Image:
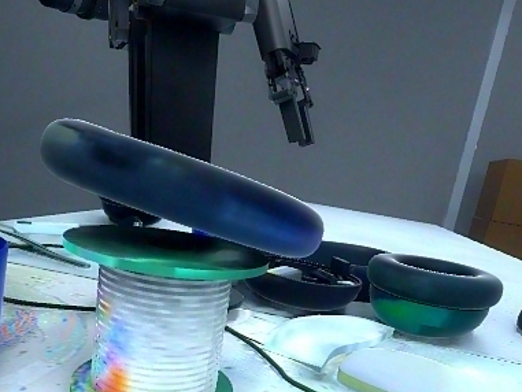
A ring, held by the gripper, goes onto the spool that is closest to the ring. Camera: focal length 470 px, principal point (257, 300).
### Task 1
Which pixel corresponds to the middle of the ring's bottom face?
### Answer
(181, 219)

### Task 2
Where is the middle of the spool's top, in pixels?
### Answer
(170, 244)

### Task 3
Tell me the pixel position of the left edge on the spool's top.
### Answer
(64, 230)

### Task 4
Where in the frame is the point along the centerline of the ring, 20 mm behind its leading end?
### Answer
(198, 166)

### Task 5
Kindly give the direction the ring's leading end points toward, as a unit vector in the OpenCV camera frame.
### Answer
[-0.33, 0.93, 0.16]

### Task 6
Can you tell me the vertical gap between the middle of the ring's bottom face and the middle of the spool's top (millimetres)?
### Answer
9.5 mm

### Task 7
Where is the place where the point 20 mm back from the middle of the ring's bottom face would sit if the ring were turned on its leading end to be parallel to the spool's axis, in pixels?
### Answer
(188, 163)

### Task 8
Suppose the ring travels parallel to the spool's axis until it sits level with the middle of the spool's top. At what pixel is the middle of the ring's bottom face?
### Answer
(178, 245)

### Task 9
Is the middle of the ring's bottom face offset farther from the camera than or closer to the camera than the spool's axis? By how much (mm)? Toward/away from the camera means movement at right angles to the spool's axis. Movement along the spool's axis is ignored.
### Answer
Unclear from this view: somewhere between 9.0 mm closer and 3.0 mm farther. I'd look again from closer, or from another side.

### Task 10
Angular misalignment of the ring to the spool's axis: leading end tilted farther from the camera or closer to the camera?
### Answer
closer

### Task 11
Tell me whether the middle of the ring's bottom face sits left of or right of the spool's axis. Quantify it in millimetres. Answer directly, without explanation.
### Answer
right, 2.9 mm

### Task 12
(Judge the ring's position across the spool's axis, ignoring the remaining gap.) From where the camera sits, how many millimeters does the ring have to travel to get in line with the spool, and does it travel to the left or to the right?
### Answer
2.9 mm, to the left

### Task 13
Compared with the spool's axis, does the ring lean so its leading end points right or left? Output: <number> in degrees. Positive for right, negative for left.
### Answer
-11

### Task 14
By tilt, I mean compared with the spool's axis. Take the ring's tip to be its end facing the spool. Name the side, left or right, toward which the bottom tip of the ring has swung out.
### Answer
left
